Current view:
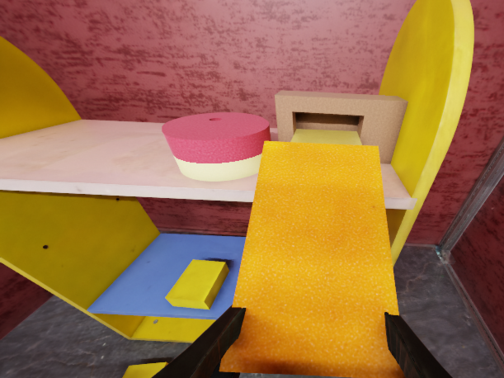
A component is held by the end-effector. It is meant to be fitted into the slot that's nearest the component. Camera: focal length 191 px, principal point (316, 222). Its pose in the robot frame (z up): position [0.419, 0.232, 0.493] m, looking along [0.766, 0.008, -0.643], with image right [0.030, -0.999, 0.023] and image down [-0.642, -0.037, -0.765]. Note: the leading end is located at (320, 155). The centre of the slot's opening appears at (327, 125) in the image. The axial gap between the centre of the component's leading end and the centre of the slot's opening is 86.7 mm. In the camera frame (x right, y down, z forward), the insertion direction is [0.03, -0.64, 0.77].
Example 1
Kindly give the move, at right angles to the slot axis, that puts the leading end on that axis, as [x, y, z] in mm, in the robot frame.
[0.0, -5.7, -2.3]
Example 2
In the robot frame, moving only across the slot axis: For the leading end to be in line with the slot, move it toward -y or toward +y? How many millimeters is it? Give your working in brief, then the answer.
Move to the right ≈ 5.6 mm, along [0.00, -1.00, 0.02]
Move toward the bottom of the picture ≈ 2.4 mm, along [0.00, -0.02, -1.00]
y: 5.6 × -1.0 + 2.4 × -0.02 = -5.6 mm
Final answer: -y, 5.6 mm
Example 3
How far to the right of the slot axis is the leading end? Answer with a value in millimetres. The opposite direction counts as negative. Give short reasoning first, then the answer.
Leading end at (320, 155), slot at (327, 125)
Gap along the axis ≈ 86.7 mm
Pushed straight in, it lands at (321, 123)
Its miss has a component of 5.5 px to the left
Scale that way ≈ 0.99 px/mm
Offset = 5.5 / 0.99 = 5.6 mm
Final answer: -5.6
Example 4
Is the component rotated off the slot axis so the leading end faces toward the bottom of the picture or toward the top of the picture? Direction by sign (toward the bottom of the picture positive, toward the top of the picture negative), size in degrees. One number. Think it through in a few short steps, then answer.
Leading end at (320, 155)
50 mm back along its center line: (318, 225)
If it were straight, that would be at (319, 196)
The difference has a component of 34.7 px toward the bottom of the picture
At about 1.57 px/mm, that's 34.7 / 1.57 = 22.1 mm
Its tail end leans asin(22.1 / 50) = 26° that way, so its leading end points toward the top of the picture
Final answer: -26
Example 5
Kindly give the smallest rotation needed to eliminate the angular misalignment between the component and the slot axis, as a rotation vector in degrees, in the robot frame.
[0, 26, 0]
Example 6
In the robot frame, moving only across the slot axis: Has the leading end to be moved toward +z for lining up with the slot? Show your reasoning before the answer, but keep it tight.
Move to the right ≈ 5.6 mm, along [0.00, -1.00, 0.02]
Move toward the bottom of the picture ≈ 2.4 mm, along [0.00, -0.02, -1.00]
z: 5.6 × 0.02 + 2.4 × -1.0 = -2.3 mm
Final answer: No
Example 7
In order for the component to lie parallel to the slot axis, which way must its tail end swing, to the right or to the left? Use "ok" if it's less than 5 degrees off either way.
ok
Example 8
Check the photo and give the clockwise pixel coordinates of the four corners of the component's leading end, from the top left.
(264, 140), (378, 145), (369, 168), (271, 164)
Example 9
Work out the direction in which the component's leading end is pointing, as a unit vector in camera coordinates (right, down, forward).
[0.04, -0.91, 0.40]
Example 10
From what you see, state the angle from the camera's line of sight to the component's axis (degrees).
47 degrees
